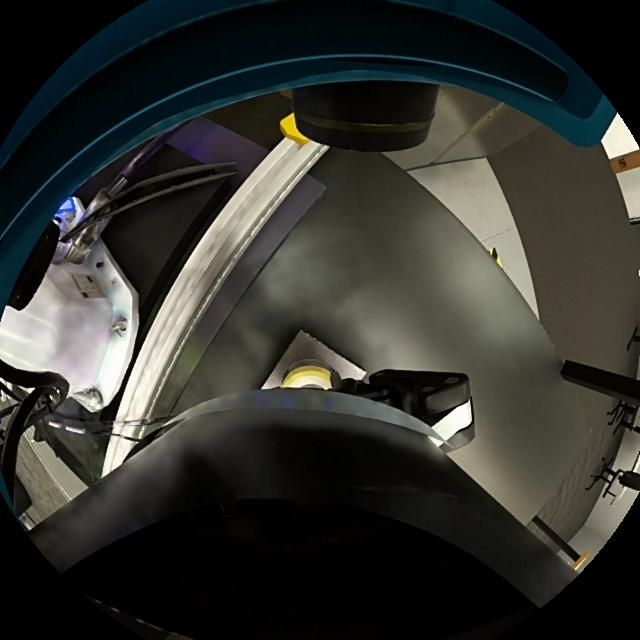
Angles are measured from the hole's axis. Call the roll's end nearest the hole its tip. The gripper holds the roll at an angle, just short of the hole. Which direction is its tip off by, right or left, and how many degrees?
Right, 5 degrees

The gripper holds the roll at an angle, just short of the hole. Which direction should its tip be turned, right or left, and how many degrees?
Left, 5 degrees
